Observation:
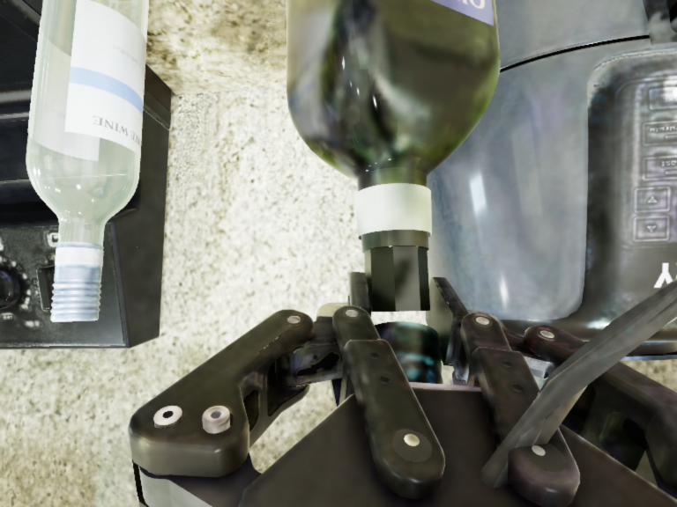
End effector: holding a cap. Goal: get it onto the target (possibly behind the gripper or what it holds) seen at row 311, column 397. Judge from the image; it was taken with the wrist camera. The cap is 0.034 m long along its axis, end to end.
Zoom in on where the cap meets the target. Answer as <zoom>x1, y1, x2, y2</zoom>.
<zoom>310, 230, 450, 370</zoom>
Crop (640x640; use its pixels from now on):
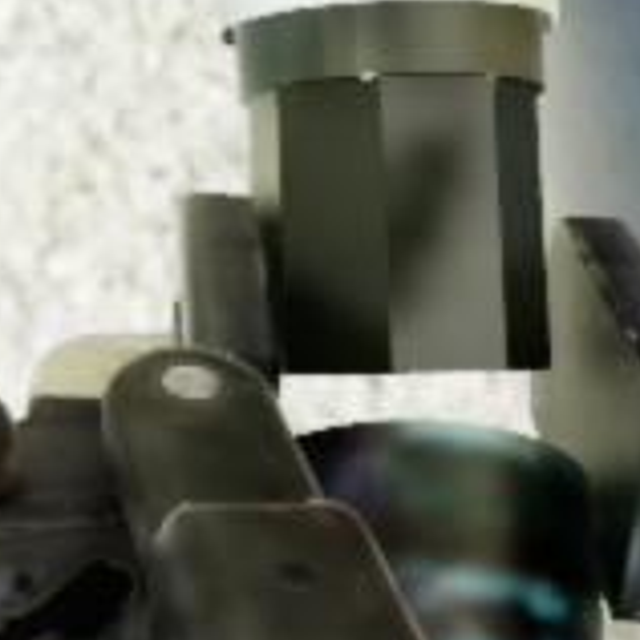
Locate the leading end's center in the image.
x=409, y=492
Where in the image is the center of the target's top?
x=400, y=372
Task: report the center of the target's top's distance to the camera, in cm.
15.7 cm
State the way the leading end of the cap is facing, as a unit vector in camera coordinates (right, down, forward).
[0.05, -0.82, 0.57]
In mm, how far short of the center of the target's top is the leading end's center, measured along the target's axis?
10.6 mm
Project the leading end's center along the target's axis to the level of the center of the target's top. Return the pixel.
x=404, y=371
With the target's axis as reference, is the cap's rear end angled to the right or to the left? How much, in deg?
0.0°
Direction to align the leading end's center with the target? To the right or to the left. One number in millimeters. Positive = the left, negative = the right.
+0.3
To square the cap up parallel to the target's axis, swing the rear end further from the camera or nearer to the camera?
further
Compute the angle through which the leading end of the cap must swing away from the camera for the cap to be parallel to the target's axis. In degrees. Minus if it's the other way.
-27.1
